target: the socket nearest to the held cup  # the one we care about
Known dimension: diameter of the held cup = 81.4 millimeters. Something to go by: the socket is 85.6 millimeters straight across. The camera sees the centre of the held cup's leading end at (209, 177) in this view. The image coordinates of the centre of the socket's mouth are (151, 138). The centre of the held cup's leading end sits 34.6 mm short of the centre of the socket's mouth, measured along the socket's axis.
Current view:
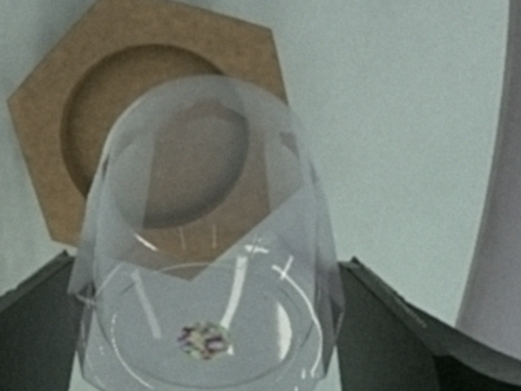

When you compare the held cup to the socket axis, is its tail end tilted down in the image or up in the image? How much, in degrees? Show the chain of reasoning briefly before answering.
Leading end at (209, 177)
50 mm back along its center line: (206, 252)
If it were straight, that would be at (202, 217)
The difference has a component of 35.8 px down in the image
At about 3.25 px/mm, that's 35.8 / 3.25 = 11.0 mm
Its tail end leans asin(11.0 / 50) = 13° that way, so its leading end points up in the image
Final answer: down, 13 degrees
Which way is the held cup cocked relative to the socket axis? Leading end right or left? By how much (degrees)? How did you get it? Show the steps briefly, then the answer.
Leading end at (209, 177)
50 mm back along its center line: (206, 252)
If it were straight, that would be at (202, 217)
The difference has a component of 4.3 px right
At about 3.46 px/mm, that's 4.3 / 3.46 = 1.2 mm
Its tail end leans asin(1.2 / 50) = 1° that way, so its leading end points left
Final answer: left, 1 degree
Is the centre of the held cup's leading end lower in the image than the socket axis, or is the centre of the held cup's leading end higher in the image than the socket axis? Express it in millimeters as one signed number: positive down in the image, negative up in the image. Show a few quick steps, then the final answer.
Leading end at (209, 177), socket at (151, 138)
Gap along the axis ≈ 34.6 mm
Pushed straight in, it lands at (211, 160)
Its miss has a component of 20.6 px down in the image
Scale that way ≈ 2.2 px/mm
Offset = 20.6 / 2.2 = 9.4 mm
Final answer: +9.4
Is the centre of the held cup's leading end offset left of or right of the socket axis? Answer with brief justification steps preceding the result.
Leading end at (209, 177), socket at (151, 138)
Gap along the axis ≈ 34.6 mm
Pushed straight in, it lands at (211, 160)
Its miss has a component of 60.0 px right
Scale that way ≈ 2.26 px/mm
Offset = 60.0 / 2.26 = 26.5 mm
Final answer: right
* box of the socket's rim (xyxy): [59, 42, 249, 229]
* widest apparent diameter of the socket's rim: 190 px
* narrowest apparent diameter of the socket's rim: 185 px
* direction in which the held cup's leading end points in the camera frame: [0.06, -0.61, 0.79]
